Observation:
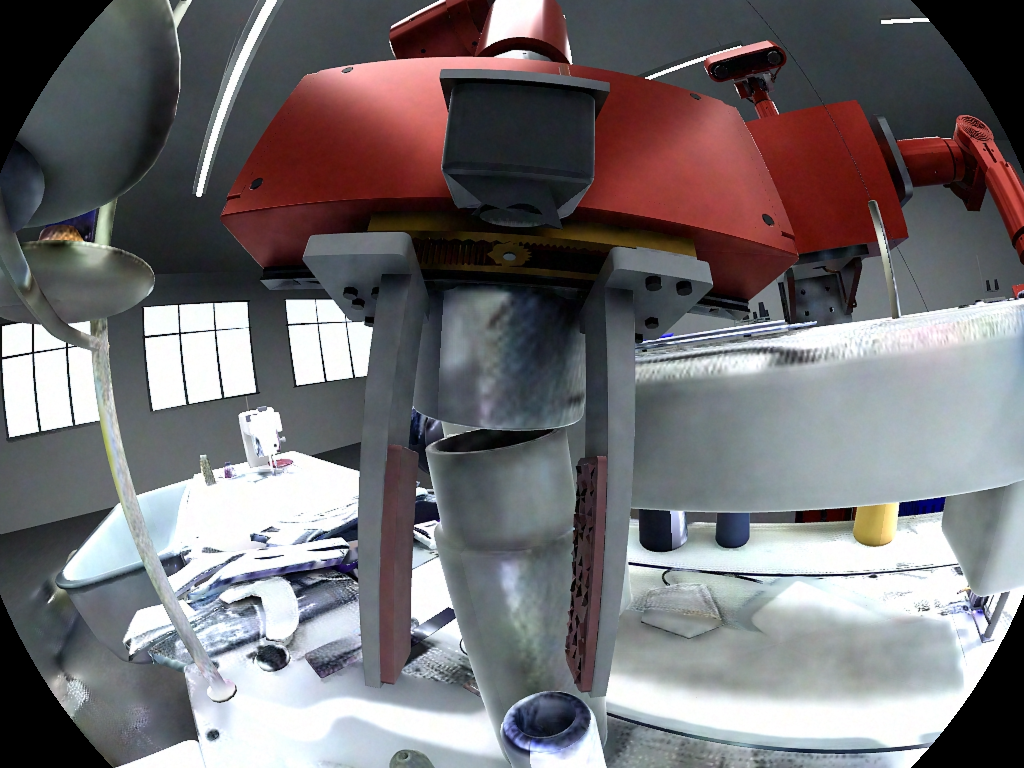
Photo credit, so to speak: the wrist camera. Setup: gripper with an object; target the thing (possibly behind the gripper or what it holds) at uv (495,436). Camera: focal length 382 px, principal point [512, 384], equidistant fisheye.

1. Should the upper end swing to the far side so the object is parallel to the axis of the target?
yes
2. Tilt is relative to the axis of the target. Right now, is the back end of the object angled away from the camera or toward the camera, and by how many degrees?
Toward the camera, 7 degrees
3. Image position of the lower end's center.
[497, 407]
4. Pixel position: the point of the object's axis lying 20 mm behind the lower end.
[501, 353]
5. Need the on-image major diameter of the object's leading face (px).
171 px
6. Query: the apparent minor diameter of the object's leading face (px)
38 px
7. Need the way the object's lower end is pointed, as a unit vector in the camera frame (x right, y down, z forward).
[-0.07, 0.99, 0.15]
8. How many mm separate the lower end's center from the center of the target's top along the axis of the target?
10.8 mm
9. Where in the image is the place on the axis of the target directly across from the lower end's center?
[490, 408]
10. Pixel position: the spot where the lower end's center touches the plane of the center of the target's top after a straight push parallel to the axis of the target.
[502, 435]
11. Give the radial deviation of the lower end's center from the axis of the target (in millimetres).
3.0 mm
